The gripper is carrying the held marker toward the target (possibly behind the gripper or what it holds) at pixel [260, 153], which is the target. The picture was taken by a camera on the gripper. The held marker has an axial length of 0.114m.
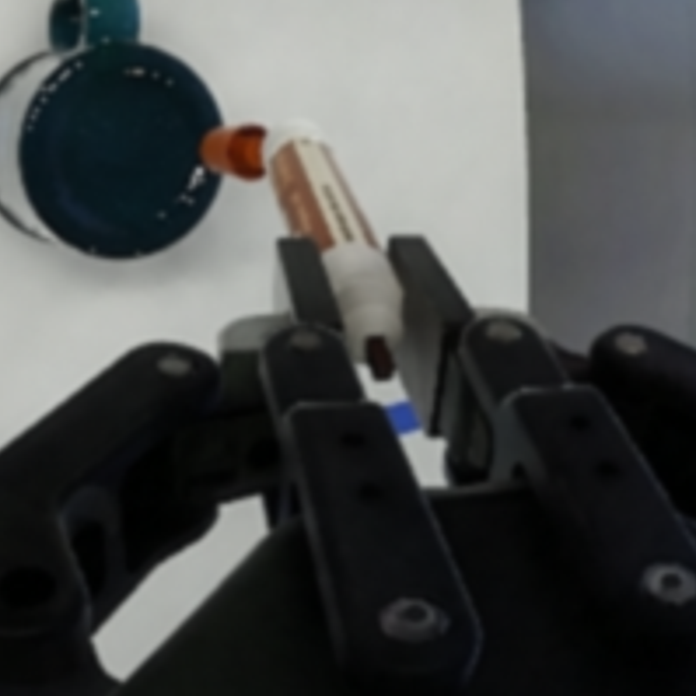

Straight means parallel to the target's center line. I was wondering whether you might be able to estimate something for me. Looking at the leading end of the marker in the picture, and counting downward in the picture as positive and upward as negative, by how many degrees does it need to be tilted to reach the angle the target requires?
+18°

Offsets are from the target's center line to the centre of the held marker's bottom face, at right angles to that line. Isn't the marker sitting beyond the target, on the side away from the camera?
No

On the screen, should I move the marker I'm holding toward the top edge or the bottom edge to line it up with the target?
bottom

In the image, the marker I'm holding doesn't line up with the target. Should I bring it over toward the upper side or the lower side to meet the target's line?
lower

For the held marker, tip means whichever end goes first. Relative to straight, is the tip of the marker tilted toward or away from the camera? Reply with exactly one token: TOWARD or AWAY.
AWAY

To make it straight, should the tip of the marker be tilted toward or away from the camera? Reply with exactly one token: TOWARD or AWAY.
TOWARD
